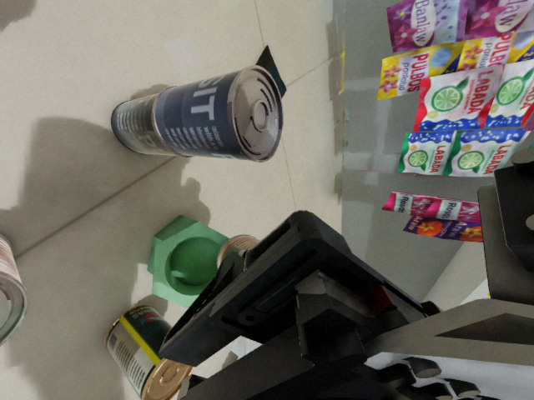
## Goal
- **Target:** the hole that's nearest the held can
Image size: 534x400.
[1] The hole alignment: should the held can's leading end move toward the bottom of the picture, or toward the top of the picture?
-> Down
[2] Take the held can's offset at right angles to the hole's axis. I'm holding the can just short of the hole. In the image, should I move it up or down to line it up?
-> down
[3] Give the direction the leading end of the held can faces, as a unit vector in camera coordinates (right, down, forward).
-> [-0.41, 0.05, 0.91]
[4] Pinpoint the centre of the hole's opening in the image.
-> [196, 265]
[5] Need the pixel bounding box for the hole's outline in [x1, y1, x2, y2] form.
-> [164, 236, 225, 295]
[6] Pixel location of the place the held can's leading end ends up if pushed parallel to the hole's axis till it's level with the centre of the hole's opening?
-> [241, 258]
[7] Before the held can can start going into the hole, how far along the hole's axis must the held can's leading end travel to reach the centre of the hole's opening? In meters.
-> Unclear from nearly end-on: probably 0.0000 to 0.0090 m. A side view would help.
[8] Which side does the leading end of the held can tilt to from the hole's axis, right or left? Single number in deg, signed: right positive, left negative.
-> -5
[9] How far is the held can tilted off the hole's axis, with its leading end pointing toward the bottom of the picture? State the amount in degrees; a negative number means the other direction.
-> -4
